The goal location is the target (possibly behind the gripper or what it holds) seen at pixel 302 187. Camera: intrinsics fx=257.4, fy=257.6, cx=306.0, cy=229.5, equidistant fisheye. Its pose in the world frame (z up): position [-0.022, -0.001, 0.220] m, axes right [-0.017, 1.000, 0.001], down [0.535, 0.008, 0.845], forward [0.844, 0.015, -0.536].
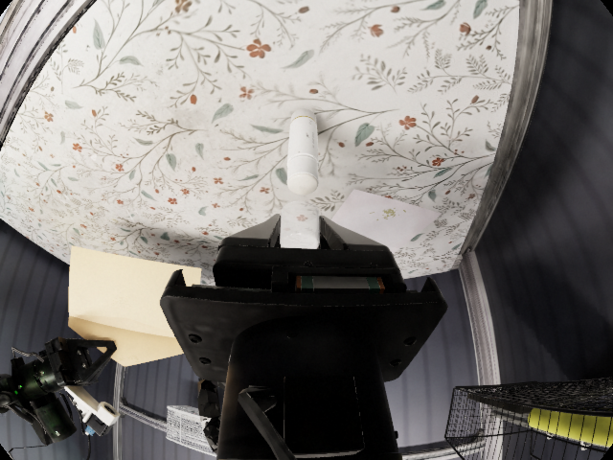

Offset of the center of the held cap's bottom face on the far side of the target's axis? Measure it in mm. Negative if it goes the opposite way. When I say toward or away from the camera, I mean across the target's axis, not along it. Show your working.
Leading end at [300, 212], target at [302, 187]
Gap along the axis ≈ 22.5 mm
Pushed straight on, it lands at [300, 187]
Its miss has a component of 0.5 px away from the camera
Scale that way ≈ 0.9 px/mm
Offset = 0.5 / 0.9 = 0.6 mm
Final answer: 0.6
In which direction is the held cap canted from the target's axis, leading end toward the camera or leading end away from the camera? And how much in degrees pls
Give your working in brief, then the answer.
If it were straight, the held cap would be seen about 54° from end-on
It's seen about 54° from end-on
Its rear end leans 54 - 54 = 0°
Final answer: 0°
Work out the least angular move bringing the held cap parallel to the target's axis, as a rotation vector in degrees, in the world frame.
[0, 0, 0]
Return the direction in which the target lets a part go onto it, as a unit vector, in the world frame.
[0.00, 0.00, -1.00]
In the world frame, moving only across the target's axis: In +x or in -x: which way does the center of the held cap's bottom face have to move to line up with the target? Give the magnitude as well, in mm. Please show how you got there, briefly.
Move right ≈ 1.6 mm, along [0.01, 1.00, 0.00]
Move away from the camera ≈ -0.6 mm, along [1.00, -0.01, 0.00]
x: 1.6 × 0.01 + -0.6 × 1.0 = -0.6 mm
Final answer: 0.6 mm -x
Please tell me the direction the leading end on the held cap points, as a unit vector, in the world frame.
[0.00, 0.00, -1.00]
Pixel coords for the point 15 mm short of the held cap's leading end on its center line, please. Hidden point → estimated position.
[299, 230]
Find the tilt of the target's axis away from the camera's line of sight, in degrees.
48
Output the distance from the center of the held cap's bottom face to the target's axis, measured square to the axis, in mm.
1.7
